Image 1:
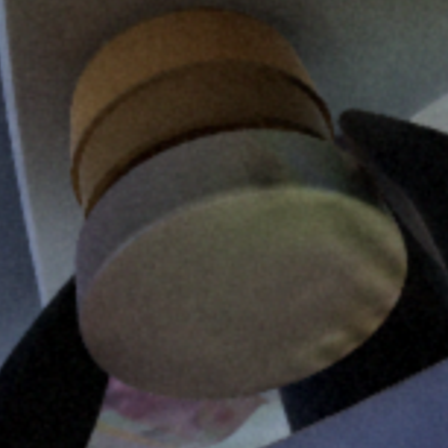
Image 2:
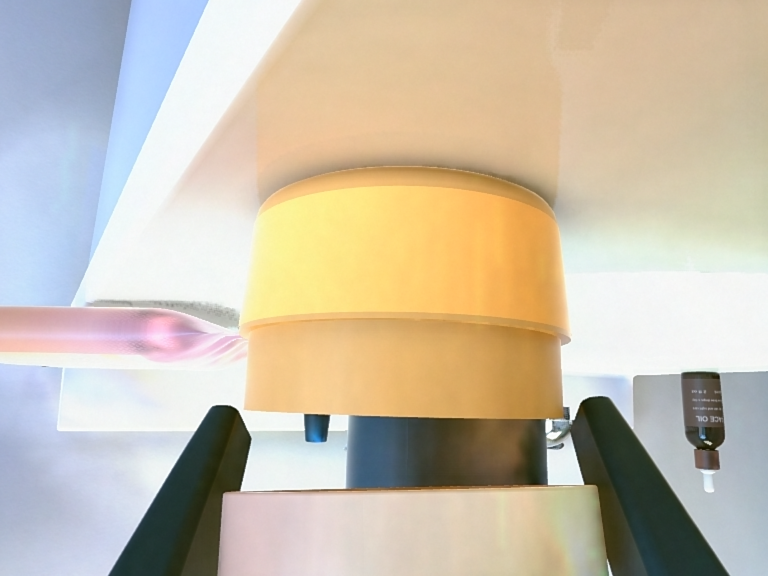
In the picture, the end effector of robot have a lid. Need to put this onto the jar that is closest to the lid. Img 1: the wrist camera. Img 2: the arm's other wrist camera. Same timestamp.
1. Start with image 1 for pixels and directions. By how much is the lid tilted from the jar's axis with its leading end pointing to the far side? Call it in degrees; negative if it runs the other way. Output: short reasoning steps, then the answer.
Leading end at (233, 255)
10 mm back along its center line: (242, 288)
If it were straight, that would be at (243, 291)
The difference has a component of 3.1 px to the near side
At about 2.22 px/mm, that's 3.1 / 2.22 = 1.4 mm
Its rear end leans asin(1.4 / 10) = 8° that way, so its leading end points to the far side
Answer: 8
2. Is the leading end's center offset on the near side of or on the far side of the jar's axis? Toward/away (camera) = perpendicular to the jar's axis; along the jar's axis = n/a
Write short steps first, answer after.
Image 1: leading end at (233, 255), jar at (218, 212)
Image 2: leading end at (408, 488), jar at (401, 413)
Let g be the gap along the axis, d the offset away from image 1's camera, and s the offset to the right in image 1
s ≈ 0.8 mm
In image 1 it looks 10.3 mm out along the axis: 0.81 g + 0.59 d = 10.3
In image 2 it looks 14.8 mm out along the axis: 1.0 g - 0.02 d - 0.01 s = 14.8
Solving: g = 14.8 mm, d = -2.8 mm
Answer: near side
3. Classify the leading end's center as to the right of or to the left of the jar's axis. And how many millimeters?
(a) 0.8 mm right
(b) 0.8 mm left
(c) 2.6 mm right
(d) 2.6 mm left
a
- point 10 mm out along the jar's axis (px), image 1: (226, 245)
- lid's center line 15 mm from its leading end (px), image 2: (410, 570)
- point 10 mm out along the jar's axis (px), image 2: (400, 462)
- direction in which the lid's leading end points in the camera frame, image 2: [-0.02, -0.95, 0.33]
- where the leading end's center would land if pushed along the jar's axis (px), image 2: (409, 413)
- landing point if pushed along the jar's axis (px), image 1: (219, 205)
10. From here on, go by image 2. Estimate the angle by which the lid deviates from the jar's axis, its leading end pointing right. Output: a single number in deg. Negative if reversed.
-3
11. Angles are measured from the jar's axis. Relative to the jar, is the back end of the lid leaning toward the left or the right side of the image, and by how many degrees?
Toward the right side, 3 degrees
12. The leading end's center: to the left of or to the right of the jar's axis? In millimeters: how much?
right, 1.6 mm
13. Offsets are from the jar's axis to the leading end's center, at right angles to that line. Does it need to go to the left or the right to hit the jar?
left
